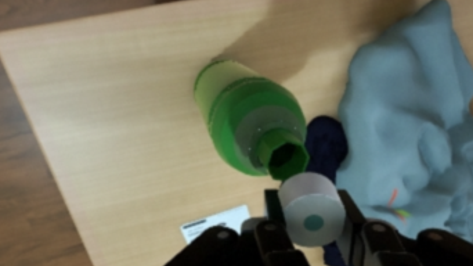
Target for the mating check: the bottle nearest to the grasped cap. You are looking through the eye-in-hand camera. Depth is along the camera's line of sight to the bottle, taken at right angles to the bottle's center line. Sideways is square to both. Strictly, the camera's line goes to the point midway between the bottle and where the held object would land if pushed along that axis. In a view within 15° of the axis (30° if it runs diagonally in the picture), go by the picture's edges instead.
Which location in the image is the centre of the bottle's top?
[287, 161]

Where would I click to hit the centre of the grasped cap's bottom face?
[306, 197]

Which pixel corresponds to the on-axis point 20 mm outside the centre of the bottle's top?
[302, 177]

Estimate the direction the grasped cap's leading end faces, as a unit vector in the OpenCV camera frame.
[0.02, -0.46, 0.89]

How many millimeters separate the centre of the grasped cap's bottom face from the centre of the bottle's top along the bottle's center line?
16 mm

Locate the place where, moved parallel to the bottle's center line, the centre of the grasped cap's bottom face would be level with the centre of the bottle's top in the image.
[294, 183]

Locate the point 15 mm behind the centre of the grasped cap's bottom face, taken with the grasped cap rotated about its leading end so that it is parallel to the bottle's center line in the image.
[319, 213]

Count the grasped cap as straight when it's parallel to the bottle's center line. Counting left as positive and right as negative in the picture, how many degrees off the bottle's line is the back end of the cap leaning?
13°

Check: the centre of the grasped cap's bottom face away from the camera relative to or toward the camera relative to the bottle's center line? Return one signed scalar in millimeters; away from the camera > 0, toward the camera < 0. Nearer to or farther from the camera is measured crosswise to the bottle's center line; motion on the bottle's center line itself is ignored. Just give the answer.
14

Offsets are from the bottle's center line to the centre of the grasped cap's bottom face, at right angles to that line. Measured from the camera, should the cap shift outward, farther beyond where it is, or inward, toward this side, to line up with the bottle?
Inward
